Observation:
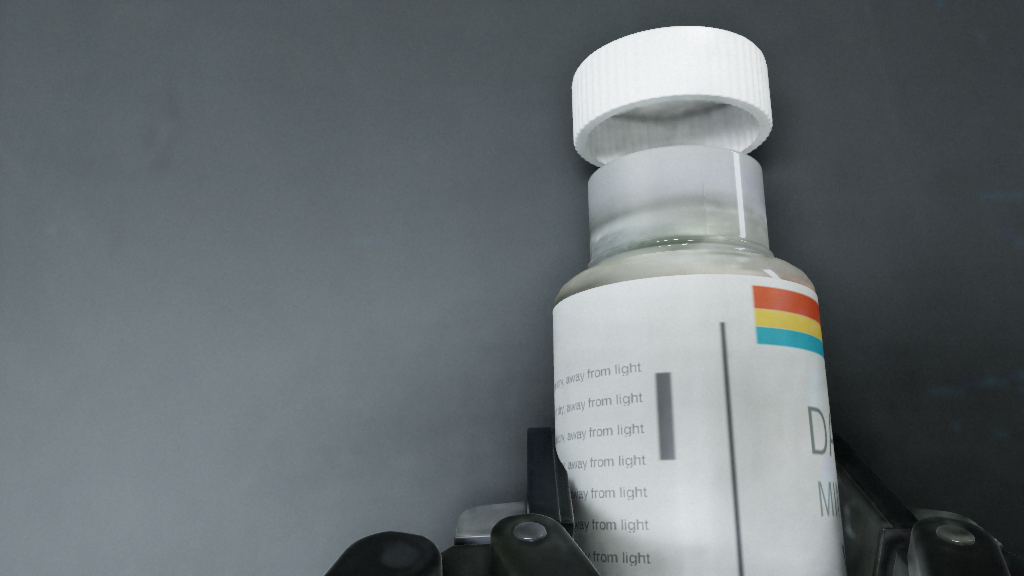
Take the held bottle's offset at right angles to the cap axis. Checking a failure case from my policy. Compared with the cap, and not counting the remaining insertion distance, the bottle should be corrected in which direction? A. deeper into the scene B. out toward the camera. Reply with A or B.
B
